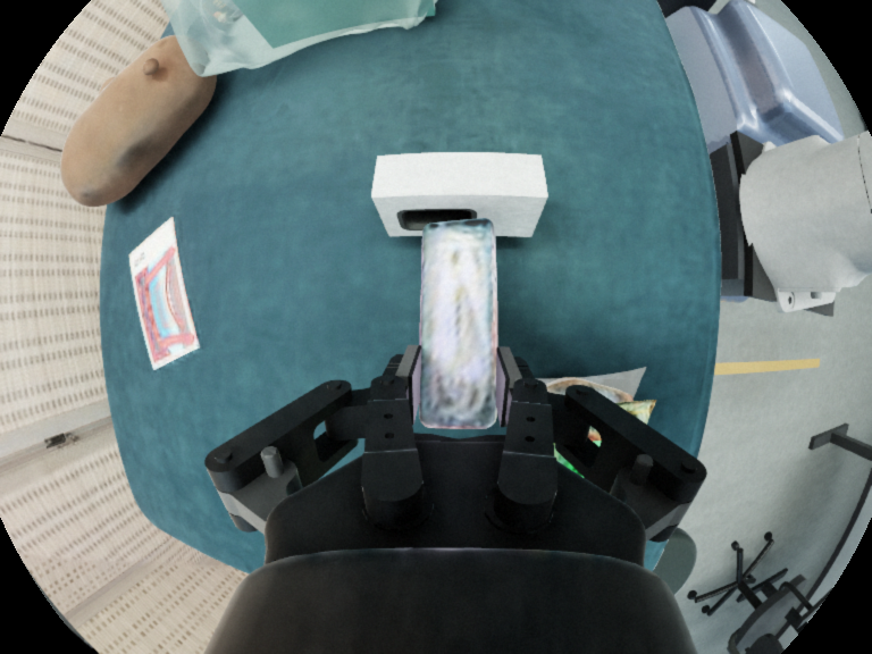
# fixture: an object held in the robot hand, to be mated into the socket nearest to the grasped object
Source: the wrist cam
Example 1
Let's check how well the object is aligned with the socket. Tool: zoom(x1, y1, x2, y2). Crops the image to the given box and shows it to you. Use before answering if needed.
zoom(310, 160, 630, 480)
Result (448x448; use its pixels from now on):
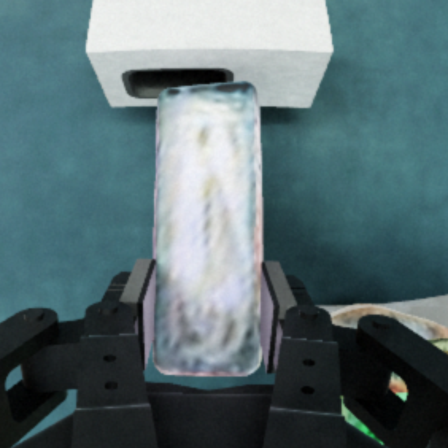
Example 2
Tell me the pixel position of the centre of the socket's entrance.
(178, 83)
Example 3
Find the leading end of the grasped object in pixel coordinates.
(208, 92)
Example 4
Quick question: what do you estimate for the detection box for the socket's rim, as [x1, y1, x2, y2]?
[125, 70, 227, 97]
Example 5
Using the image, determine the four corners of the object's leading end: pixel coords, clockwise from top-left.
(159, 86), (250, 76), (255, 98), (171, 106)
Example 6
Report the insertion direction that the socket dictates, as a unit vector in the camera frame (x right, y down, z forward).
[0.03, -0.98, 0.20]
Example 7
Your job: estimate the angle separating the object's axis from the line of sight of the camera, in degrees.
60°
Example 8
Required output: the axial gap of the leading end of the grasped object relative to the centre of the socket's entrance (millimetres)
6.5 mm
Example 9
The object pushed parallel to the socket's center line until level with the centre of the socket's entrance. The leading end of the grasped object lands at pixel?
(208, 78)
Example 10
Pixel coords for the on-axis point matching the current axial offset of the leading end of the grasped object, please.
(177, 97)
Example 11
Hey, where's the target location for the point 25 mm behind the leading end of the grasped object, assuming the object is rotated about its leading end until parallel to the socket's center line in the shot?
(208, 151)
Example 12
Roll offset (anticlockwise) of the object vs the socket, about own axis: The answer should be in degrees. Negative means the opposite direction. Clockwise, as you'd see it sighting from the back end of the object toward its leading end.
11
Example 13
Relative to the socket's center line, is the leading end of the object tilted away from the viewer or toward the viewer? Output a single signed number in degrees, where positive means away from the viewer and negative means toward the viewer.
1
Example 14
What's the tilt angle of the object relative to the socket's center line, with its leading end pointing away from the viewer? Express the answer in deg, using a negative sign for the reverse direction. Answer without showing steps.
1
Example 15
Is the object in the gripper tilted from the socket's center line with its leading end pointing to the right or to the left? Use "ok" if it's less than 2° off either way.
ok
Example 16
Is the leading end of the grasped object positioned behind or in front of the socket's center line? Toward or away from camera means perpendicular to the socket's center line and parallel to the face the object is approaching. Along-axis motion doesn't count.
in front
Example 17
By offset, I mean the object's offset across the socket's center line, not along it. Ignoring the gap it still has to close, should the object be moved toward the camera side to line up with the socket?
No
